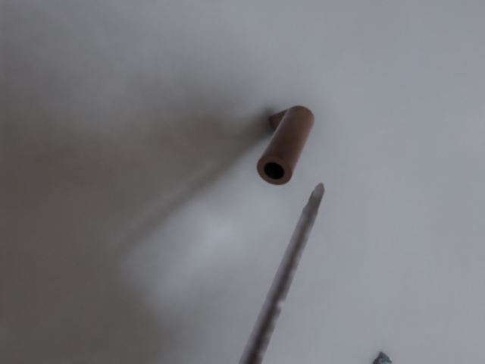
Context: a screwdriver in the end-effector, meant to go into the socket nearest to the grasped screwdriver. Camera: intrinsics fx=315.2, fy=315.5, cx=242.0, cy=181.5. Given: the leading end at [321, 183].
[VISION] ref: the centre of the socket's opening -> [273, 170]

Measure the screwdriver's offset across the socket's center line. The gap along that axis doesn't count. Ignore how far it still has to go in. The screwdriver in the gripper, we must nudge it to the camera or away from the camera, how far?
Away from the camera, 4.6 mm.
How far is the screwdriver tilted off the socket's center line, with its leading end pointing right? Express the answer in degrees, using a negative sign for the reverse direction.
3
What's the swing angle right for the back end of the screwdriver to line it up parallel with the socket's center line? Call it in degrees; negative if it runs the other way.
3
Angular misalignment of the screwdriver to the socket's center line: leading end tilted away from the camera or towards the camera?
Towards
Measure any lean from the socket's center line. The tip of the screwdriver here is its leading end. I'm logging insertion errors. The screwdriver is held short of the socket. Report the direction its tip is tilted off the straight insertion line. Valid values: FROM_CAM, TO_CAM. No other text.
TO_CAM
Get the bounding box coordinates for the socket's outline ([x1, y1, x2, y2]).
[263, 162, 284, 179]
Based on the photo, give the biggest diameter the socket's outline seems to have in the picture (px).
21 px
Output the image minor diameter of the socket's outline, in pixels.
15 px
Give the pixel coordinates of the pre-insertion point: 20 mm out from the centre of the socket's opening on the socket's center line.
[256, 206]
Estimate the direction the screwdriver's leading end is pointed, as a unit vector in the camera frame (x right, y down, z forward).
[0.42, -0.67, 0.61]
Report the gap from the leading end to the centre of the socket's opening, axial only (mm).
2.0 mm
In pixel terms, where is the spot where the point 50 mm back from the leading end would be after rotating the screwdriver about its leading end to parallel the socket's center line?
[282, 309]
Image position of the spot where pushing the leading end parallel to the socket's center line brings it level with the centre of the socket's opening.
[322, 179]
